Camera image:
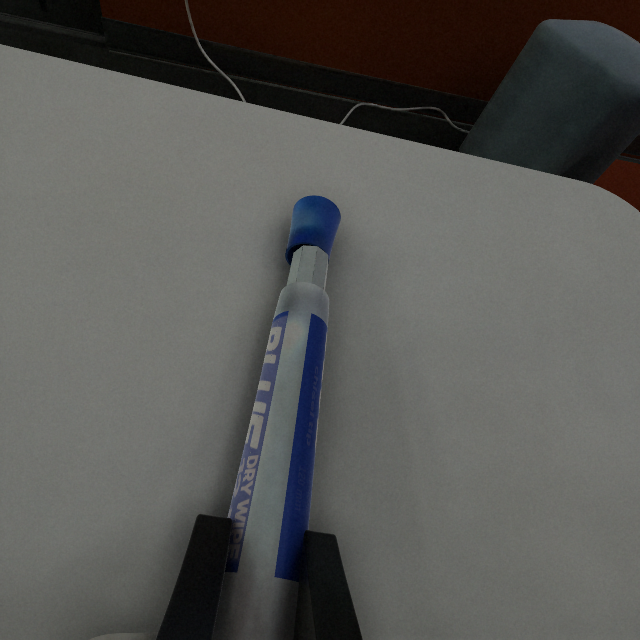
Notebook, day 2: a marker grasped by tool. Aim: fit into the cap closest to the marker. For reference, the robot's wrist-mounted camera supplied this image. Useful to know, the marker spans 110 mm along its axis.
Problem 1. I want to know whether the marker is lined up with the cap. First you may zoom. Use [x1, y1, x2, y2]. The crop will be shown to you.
[240, 210, 390, 360]
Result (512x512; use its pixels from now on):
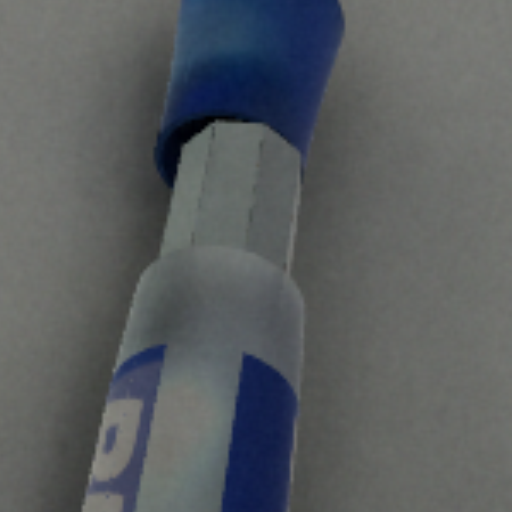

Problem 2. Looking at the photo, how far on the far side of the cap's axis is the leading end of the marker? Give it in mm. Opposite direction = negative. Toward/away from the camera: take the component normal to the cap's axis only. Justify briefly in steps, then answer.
Leading end at [242, 167], cap at [228, 166]
Gap along the axis ≈ 1.1 mm
Pushed straight in, it lands at [244, 160]
Its miss has a component of 9.8 px toward the camera
Scale that way ≈ 6.65 px/mm
Offset = 9.8 / 6.65 = 1.5 mm
=> -1.5

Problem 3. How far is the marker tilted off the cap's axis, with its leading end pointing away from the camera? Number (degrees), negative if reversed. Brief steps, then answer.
If it were straight, the marker would be seen about 47° from end-on
It's seen about 43° from end-on
Its tail end leans 47 - 43 = 4° toward the camera, so its leading end points away from the camera
=> 4
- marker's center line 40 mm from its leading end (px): [189, 490]
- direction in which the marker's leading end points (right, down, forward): [0.10, -0.78, 0.62]
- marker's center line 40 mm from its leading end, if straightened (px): [168, 503]
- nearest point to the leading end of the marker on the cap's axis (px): [226, 173]
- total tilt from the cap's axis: 5°
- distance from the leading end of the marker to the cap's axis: 2.0 mm
